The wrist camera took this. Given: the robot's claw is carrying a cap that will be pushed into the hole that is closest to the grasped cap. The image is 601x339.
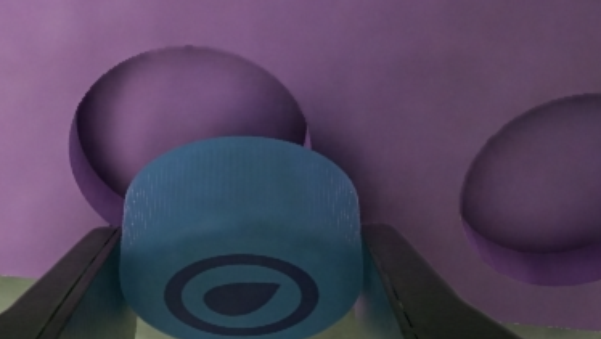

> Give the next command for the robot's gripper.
Swing the cap's rear end 18 deg to the near side, pivoting on its leading end. Move the cap 8 mm left and 5 mm to the near side. Then slide it straight in.
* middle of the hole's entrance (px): [190, 154]
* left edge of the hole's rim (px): [68, 151]
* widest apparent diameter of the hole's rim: 242 px
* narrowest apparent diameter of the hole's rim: 204 px
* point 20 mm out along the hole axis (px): [184, 237]
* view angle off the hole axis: 32 deg
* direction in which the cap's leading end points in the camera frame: [-0.01, -0.76, 0.64]
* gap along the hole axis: 7 mm
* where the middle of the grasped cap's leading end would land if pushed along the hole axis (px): [241, 183]
